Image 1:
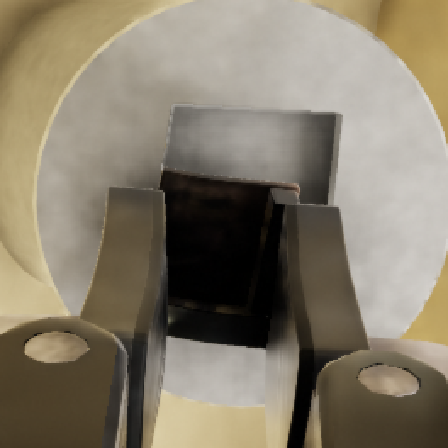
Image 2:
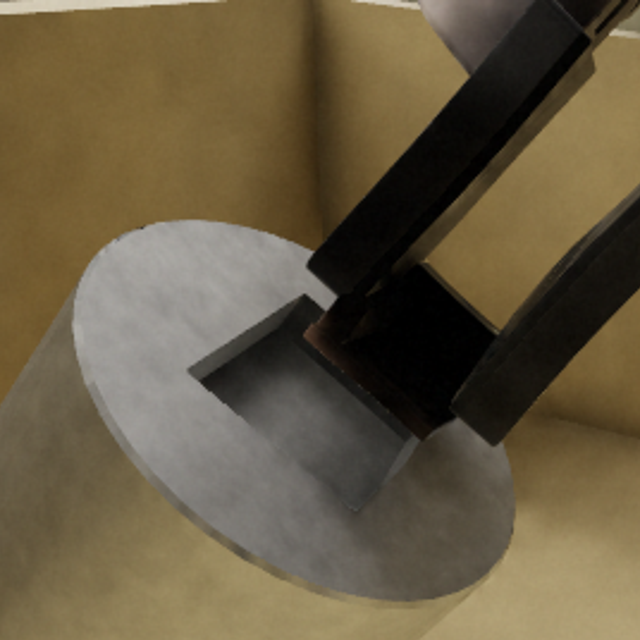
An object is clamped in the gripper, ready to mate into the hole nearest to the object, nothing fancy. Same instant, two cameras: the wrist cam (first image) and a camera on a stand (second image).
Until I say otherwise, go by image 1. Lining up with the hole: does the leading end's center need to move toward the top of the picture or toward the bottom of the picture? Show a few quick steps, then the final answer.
Leading end at (214, 250), hole at (245, 207)
Gap along the axis ≈ 4.5 mm
Pushed straight in, it lands at (214, 243)
Its miss has a component of 35.9 px toward the bottom of the picture
Scale that way ≈ 7.61 px/mm
Offset = 35.9 / 7.61 = 4.7 mm
=> up
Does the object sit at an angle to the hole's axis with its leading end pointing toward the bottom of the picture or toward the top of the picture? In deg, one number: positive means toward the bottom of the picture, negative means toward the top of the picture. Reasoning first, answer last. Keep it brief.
Leading end at (214, 250)
10 mm back along its center line: (216, 283)
If it were straight, that would be at (215, 266)
The difference has a component of 17.9 px toward the bottom of the picture
At about 8.32 px/mm, that's 17.9 / 8.32 = 2.2 mm
Its tail end leans asin(2.2 / 10) = 13° that way, so its leading end points toward the top of the picture
=> -13
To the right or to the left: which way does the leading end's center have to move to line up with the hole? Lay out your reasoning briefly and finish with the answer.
Leading end at (214, 250), hole at (245, 207)
Gap along the axis ≈ 4.5 mm
Pushed straight in, it lands at (214, 243)
Its miss has a component of 31.2 px to the left
Scale that way ≈ 7.72 px/mm
Offset = 31.2 / 7.72 = 4.0 mm
=> right
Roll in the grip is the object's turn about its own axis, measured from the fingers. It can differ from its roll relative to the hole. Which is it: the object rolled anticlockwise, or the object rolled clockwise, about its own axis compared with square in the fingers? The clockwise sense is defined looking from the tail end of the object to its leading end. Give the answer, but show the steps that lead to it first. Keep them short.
Across its leading end, its midline runs from (146, 240) to (282, 260)
Square in the fingers, that would run from (145, 246) to (283, 254)
So it's rolled about 5° clockwise
=> clockwise
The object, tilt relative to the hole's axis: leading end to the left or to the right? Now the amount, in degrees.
0°
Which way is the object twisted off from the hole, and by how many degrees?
Clockwise, 5°
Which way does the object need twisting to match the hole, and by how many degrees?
Counterclockwise, 5°
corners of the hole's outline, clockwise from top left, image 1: (165, 98), (342, 113), (322, 312), (150, 299)
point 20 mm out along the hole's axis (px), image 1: (252, 234)
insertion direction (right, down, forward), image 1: [-0.04, -0.19, 0.98]
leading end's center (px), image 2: (393, 375)
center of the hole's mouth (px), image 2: (330, 395)
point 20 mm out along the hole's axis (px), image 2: (434, 275)
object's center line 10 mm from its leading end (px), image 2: (448, 312)
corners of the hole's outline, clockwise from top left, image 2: (185, 369), (305, 292), (442, 415), (359, 519)
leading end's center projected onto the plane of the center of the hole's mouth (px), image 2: (372, 399)
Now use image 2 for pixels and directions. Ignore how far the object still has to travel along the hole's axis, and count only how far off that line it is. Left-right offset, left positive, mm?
-3.8 mm
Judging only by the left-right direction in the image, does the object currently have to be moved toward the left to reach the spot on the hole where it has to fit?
Yes
